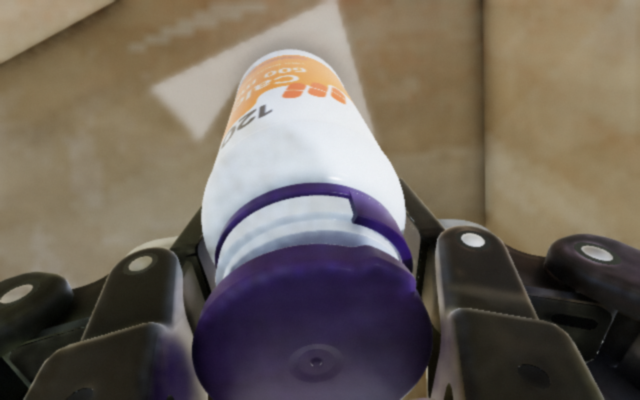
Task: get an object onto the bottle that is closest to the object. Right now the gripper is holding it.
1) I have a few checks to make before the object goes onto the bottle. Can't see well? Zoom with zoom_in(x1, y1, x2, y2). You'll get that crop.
zoom_in(140, 70, 470, 400)
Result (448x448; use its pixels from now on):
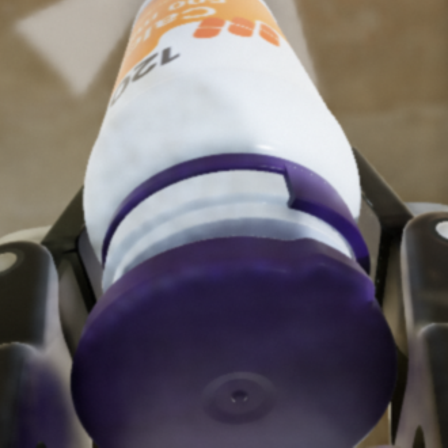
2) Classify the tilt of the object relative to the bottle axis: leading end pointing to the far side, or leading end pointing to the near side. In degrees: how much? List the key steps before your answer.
If it were straight, the object would be seen about 64° from end-on
It's seen about 50° from end-on
Its back end leans 64 - 50 = 14° to the near side, so its leading end points to the far side
So: Far side, 14 degrees
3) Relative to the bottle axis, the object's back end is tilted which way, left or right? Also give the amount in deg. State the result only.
Left, 2 degrees
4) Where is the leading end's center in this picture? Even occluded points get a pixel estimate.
(239, 360)
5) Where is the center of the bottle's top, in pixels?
(238, 307)
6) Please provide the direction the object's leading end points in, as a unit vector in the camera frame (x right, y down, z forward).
[-0.07, -0.41, 0.91]
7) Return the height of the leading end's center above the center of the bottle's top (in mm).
7.6 mm
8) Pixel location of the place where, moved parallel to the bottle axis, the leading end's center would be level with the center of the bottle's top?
(233, 307)
